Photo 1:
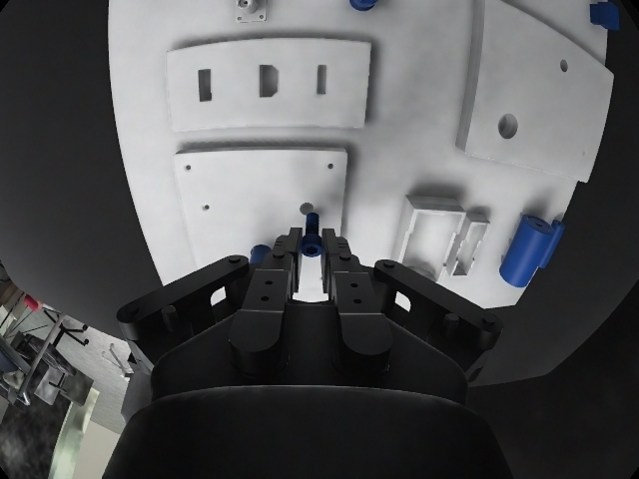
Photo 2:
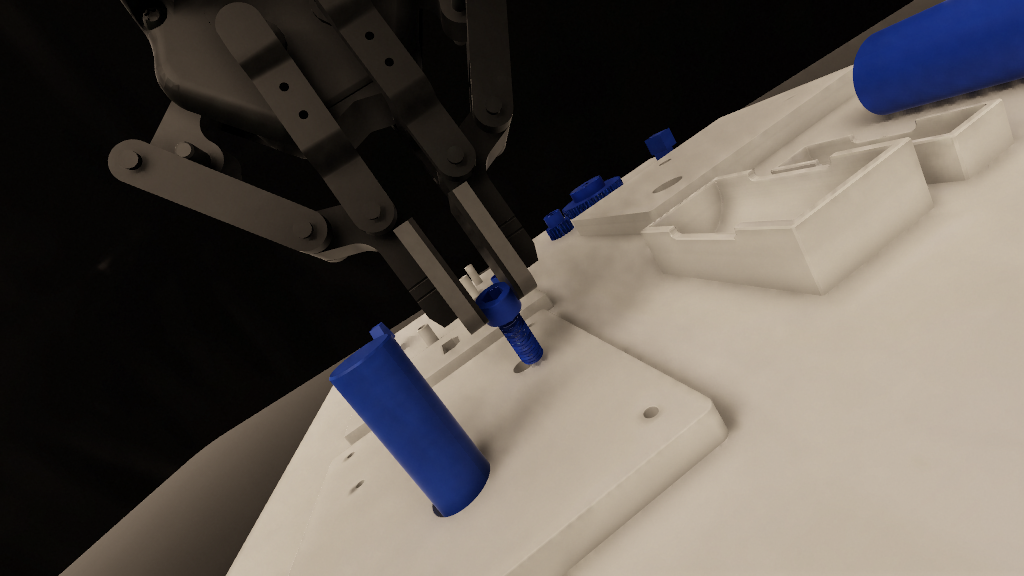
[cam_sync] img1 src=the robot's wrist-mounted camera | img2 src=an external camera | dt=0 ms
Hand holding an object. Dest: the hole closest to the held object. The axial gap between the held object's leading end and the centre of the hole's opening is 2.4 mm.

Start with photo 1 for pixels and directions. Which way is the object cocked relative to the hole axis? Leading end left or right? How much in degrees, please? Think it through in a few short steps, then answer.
Leading end at (312, 216)
20 mm back along its center line: (311, 239)
If it were straight, that would be at (312, 233)
The difference has a component of 0.7 px left
At about 1.69 px/mm, that's 0.7 / 1.69 = 0.4 mm
Its back end leans asin(0.4 / 20) = 1° that way, so its leading end points right
So: Right, 1 deg
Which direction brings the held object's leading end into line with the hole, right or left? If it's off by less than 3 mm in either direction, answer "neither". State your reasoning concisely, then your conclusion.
Leading end at (312, 216), hole at (306, 209)
Gap along the axis ≈ 2.4 mm
Pushed straight in, it lands at (312, 214)
Its miss has a component of 5.7 px right
Scale that way ≈ 1.54 px/mm
Offset = 5.7 / 1.54 = 3.7 mm
So: Left
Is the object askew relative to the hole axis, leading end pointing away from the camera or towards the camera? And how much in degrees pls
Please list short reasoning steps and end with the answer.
If it were straight, the object would be seen about 30° from end-on
It's seen about 44° from end-on
Its back end leans 44 - 30 = 14° away from the camera, so its leading end points towards the camera
So: Towards, 14 deg
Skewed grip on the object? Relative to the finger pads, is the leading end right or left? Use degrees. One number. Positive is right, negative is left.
0
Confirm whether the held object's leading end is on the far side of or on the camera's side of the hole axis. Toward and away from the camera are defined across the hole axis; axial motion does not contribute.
Far side
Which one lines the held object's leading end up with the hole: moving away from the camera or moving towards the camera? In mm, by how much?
Towards, 4.1 mm
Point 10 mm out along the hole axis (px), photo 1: (306, 216)
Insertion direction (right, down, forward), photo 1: [-0.02, -0.57, 0.82]
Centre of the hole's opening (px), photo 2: (524, 364)
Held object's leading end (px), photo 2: (532, 355)
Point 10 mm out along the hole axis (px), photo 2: (509, 341)
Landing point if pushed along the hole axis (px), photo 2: (536, 361)
